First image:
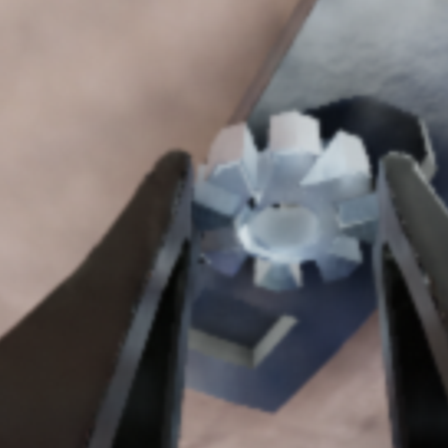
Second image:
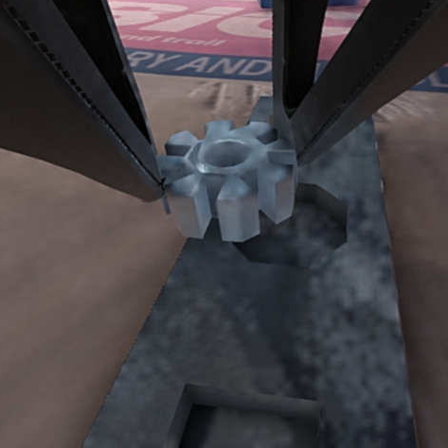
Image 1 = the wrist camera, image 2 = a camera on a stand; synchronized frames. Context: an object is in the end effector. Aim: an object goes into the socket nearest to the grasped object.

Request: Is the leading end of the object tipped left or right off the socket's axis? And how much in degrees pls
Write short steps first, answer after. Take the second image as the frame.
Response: Leading end at (231, 194)
10 mm back along its center line: (227, 160)
If it were straight, that would be at (227, 159)
The difference has a component of 0.3 px right
At about 4.5 px/mm, that's 0.3 / 4.5 = 0.1 mm
Its rear end leans asin(0.1 / 10) = 1° that way, so its leading end points left
Answer: 1° left
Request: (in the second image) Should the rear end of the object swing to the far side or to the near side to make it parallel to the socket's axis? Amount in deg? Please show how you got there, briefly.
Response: Leading end at (231, 194)
10 mm back along its center line: (227, 160)
If it were straight, that would be at (227, 159)
The difference has a component of 1.1 px to the near side
At about 2.34 px/mm, that's 1.1 / 2.34 = 0.5 mm
Its rear end leans asin(0.5 / 10) = 3° that way, so its leading end points to the far side
Answer: 3° to the far side
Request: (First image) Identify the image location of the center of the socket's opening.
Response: (352, 169)
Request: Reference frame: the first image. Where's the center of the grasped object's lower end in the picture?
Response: (285, 186)
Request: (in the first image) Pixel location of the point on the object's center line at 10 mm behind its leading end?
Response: (285, 220)
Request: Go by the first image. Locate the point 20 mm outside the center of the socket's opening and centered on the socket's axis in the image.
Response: (366, 229)
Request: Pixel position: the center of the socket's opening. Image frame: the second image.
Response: (287, 217)
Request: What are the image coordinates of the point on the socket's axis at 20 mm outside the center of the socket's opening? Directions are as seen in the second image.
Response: (285, 151)
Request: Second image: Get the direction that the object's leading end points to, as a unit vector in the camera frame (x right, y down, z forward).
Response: [0.00, 0.80, 0.60]
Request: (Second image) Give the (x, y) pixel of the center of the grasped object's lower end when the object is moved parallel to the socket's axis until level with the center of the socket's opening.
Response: (235, 223)
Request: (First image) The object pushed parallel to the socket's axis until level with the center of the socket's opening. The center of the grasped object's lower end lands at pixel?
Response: (284, 160)
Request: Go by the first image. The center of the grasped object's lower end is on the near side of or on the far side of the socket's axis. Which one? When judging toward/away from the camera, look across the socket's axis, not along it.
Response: near side
